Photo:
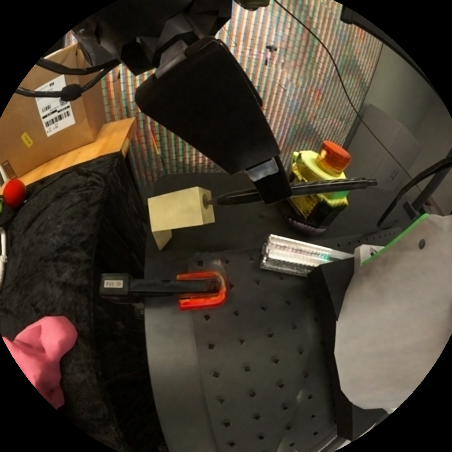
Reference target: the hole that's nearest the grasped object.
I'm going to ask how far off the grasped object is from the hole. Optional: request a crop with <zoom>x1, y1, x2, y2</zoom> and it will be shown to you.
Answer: <zoom>180, 140, 280, 240</zoom>
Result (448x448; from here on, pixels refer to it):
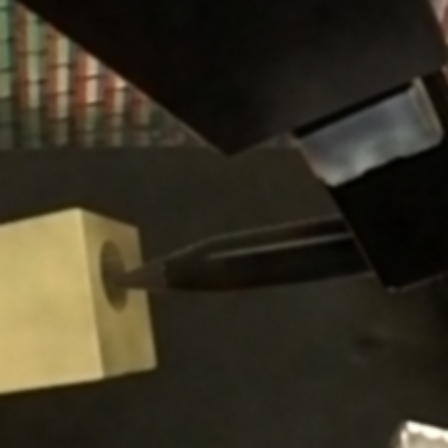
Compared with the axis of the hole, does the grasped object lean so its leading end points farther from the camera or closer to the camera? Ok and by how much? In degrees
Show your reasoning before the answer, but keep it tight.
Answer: If it were straight, the grasped object would be seen about 70° from end-on
It's seen about 69° from end-on
Its rear end leans 70 - 69 = 1° closer to the camera, so its leading end points farther from the camera
Answer: 1° farther
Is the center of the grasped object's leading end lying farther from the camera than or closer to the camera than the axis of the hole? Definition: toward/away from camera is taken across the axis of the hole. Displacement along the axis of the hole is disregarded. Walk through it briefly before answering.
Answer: Leading end at [116, 282], hole at [114, 276]
Gap along the axis ≈ 2.2 mm
Pushed straight in, it lands at [105, 284]
Its miss has a component of 10.4 px closer to the camera
Scale that way ≈ 1.9 px/mm
Offset = 10.4 / 1.9 = 5.5 mm
Answer: closer
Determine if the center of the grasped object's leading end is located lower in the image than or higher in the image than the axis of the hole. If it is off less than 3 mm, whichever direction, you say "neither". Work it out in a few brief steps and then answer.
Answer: Leading end at [116, 282], hole at [114, 276]
Gap along the axis ≈ 2.2 mm
Pushed straight in, it lands at [105, 284]
Its miss has a component of 6.9 px down in the image
Scale that way ≈ 5.4 px/mm
Offset = 6.9 / 5.4 = 1.3 mm
Answer: neither
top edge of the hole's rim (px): [107, 239]
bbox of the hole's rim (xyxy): [99, 239, 127, 312]
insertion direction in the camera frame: [-0.96, 0.12, 0.25]
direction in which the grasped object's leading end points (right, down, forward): [-0.96, 0.12, 0.26]
